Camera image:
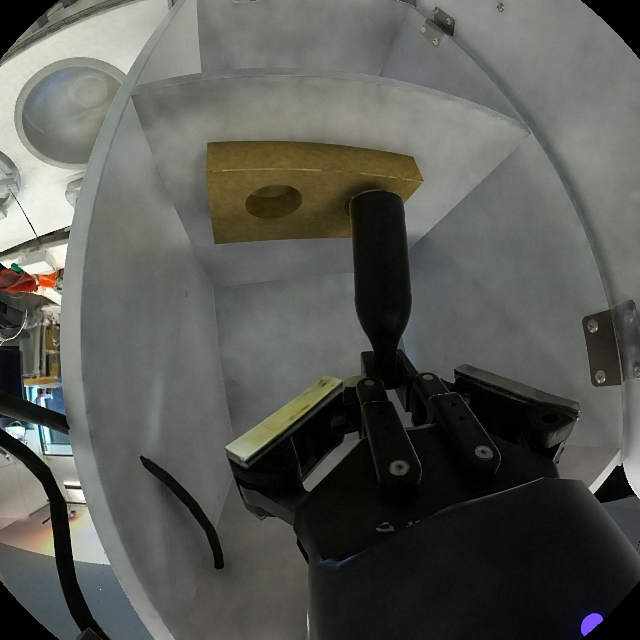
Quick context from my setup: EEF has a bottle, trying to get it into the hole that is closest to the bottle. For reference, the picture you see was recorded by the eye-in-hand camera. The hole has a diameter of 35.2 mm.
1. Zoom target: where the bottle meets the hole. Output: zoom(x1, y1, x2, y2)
zoom(180, 90, 550, 460)
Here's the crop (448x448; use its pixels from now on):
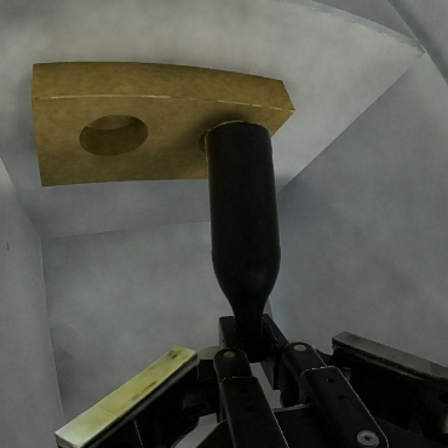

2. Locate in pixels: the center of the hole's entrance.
(228, 139)

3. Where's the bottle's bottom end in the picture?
(237, 134)

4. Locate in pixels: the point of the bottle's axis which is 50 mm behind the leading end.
(245, 235)

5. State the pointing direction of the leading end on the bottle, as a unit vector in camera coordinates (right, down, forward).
[-0.04, -1.00, 0.00]

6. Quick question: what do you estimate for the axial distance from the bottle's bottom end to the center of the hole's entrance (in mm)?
10.1 mm

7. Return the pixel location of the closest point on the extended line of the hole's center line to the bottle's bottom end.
(233, 154)

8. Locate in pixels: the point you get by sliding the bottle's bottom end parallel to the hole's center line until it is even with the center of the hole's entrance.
(232, 117)

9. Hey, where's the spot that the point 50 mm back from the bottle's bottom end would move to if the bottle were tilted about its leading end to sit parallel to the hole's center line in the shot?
(263, 229)

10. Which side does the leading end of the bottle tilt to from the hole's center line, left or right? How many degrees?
right, 10.0°

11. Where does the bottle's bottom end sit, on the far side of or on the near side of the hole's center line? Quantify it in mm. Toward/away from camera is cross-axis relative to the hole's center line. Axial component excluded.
near side, 19.3 mm

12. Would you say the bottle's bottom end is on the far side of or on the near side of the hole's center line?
near side

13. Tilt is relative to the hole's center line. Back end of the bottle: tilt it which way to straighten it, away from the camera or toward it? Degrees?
Toward the camera, 7.8°

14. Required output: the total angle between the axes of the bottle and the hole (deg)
12.7°
